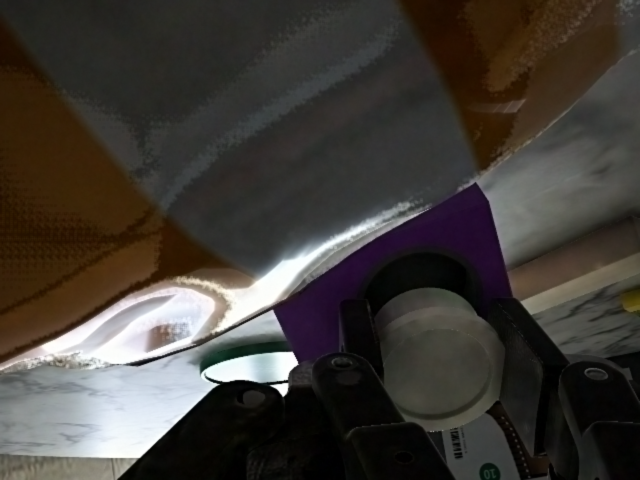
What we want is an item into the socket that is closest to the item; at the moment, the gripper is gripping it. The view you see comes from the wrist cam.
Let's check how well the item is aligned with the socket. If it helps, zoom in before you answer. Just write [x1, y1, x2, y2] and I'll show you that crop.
[300, 200, 500, 400]
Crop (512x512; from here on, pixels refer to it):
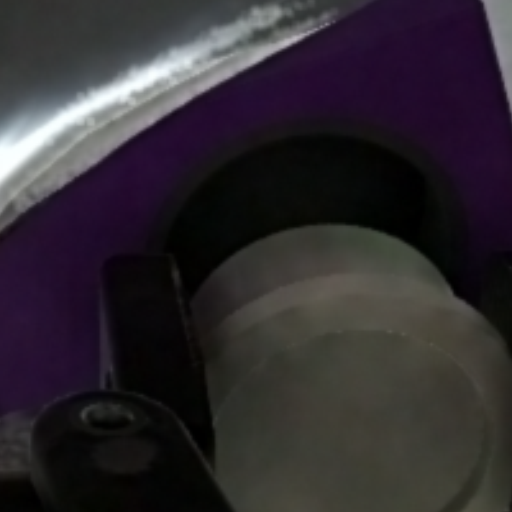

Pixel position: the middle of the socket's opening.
[306, 260]

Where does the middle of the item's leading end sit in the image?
[318, 347]

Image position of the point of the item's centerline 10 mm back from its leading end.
[336, 406]

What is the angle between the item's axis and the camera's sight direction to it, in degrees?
35.7

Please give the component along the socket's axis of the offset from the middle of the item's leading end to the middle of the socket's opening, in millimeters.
7.5

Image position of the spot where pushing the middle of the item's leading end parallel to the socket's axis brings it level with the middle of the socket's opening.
[304, 304]

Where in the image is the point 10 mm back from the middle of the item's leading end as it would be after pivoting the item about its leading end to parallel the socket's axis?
[338, 408]

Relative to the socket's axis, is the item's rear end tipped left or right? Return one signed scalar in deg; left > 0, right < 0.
0.5

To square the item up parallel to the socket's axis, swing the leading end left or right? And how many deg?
0.5° left

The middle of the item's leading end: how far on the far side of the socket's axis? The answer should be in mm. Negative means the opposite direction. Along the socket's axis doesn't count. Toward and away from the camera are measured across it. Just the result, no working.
5.2

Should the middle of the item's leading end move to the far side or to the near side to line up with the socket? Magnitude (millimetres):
5.2 mm to the near side

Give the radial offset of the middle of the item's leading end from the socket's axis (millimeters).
5.4
